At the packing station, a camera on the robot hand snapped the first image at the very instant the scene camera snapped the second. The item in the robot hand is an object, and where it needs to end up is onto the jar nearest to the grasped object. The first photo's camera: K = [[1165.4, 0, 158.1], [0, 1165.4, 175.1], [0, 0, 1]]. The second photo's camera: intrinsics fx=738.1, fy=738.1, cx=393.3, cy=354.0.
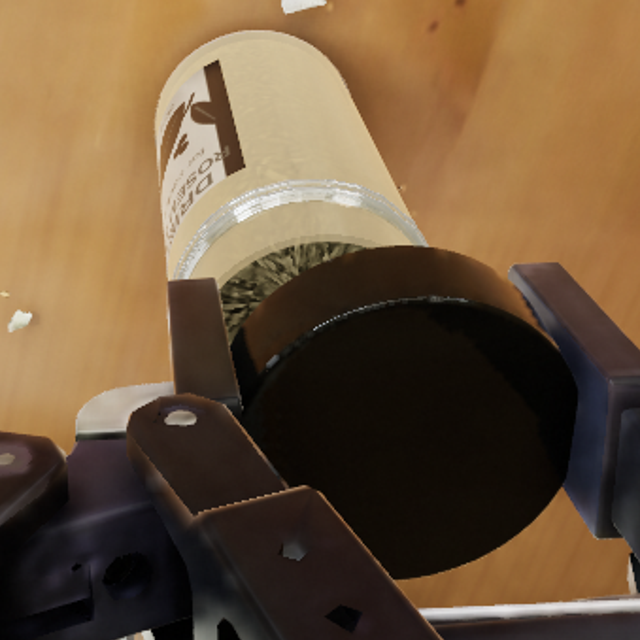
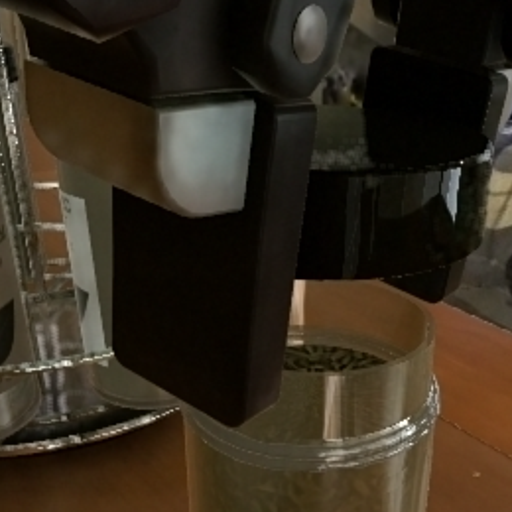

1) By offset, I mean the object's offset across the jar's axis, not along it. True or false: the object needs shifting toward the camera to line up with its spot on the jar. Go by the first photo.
False

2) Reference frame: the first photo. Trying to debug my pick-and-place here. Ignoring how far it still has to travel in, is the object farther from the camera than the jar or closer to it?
Closer

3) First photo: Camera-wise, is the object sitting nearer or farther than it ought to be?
nearer

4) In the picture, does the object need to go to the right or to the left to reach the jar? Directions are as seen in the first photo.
It needs to go to the left.
